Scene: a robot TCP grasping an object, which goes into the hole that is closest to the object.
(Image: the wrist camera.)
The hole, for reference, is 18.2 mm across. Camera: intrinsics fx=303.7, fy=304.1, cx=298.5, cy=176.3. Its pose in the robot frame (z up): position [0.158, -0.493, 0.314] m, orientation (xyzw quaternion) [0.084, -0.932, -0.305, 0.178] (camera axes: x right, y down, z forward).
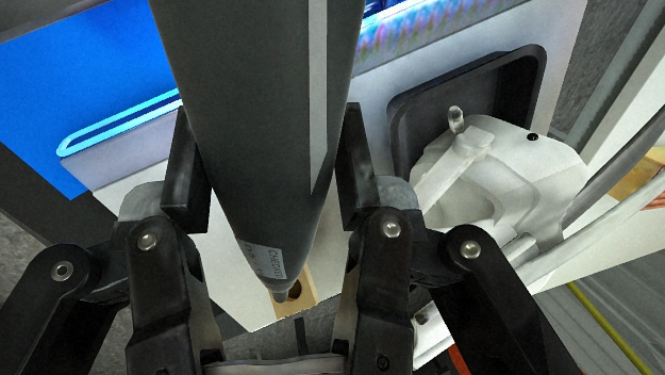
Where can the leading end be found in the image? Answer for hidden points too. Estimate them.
(280, 295)

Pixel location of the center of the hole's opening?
(289, 288)

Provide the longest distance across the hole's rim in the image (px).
25

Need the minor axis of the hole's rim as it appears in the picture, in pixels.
23

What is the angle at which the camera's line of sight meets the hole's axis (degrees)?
9

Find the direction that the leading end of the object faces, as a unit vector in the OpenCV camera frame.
[-0.02, 0.67, 0.74]

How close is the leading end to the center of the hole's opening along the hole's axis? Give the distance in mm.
Can't tell exactly from nearly end-on: roughly 11 to 37 mm. A side view would help.

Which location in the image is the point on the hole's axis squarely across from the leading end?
(283, 290)

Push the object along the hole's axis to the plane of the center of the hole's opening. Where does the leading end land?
(286, 293)

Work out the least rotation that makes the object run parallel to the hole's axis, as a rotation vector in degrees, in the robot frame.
[-21, -4, 14]

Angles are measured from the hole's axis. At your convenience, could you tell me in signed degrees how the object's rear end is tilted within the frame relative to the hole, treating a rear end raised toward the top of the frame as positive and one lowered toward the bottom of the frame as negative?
+24°

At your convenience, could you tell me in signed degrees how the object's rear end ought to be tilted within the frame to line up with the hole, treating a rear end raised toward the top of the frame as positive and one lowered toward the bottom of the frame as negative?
-24°

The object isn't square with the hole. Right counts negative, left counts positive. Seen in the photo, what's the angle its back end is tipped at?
-7°

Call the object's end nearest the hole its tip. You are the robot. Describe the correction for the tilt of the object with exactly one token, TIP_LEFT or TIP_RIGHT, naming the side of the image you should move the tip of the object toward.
TIP_RIGHT

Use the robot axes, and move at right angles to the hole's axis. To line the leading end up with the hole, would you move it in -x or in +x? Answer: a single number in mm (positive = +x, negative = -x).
-2

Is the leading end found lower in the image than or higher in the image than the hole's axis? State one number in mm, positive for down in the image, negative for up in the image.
+3

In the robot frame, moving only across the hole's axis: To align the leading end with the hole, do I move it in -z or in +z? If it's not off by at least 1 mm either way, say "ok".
-z

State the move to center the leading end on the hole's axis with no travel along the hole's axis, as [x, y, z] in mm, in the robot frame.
[-2.3, -2.7, -1.8]
